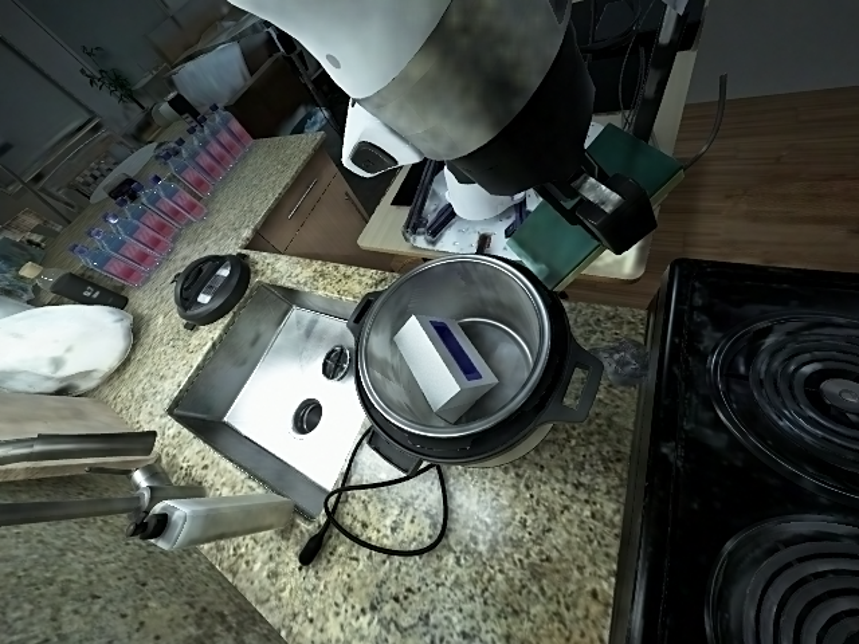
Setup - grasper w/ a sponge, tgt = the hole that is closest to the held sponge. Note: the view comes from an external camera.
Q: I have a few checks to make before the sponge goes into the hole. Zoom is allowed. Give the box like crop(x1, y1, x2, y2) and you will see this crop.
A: crop(370, 60, 690, 380)
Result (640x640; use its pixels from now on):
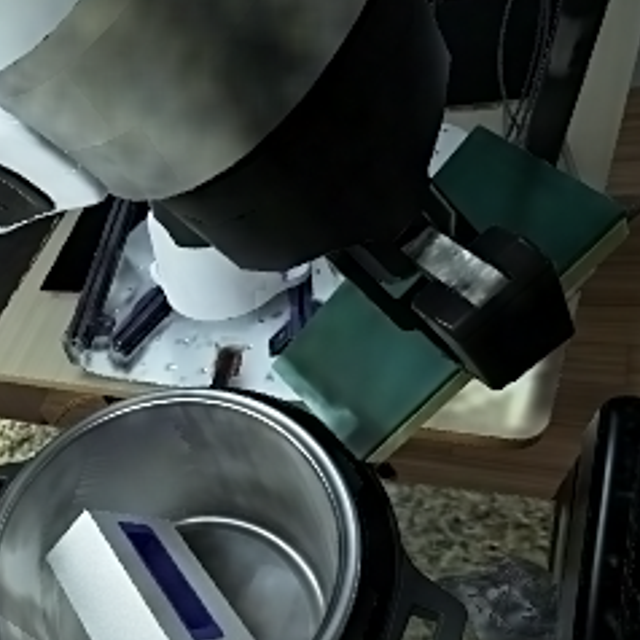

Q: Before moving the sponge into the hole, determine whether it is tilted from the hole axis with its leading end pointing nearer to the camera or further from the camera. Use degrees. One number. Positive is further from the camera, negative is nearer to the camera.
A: 5

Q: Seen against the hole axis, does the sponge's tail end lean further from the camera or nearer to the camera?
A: Nearer

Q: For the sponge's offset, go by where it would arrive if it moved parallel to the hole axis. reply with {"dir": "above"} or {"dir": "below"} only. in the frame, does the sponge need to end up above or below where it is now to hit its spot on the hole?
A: {"dir": "below"}

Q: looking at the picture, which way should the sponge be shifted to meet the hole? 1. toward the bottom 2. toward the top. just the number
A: 1

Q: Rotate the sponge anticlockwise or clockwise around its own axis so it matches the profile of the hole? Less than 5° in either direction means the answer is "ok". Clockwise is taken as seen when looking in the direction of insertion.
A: ok
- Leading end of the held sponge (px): [322, 415]
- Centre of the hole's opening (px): [170, 578]
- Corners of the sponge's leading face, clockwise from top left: [269, 365], [292, 376], [379, 466], [359, 461]
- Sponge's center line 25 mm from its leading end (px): [360, 376]
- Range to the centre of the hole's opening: 35.2 cm
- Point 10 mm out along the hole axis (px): [180, 567]
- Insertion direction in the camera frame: [-0.60, 0.67, 0.44]
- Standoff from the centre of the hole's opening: 126.6 mm
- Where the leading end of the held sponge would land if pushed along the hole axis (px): [165, 571]
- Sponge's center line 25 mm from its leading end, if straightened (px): [361, 376]
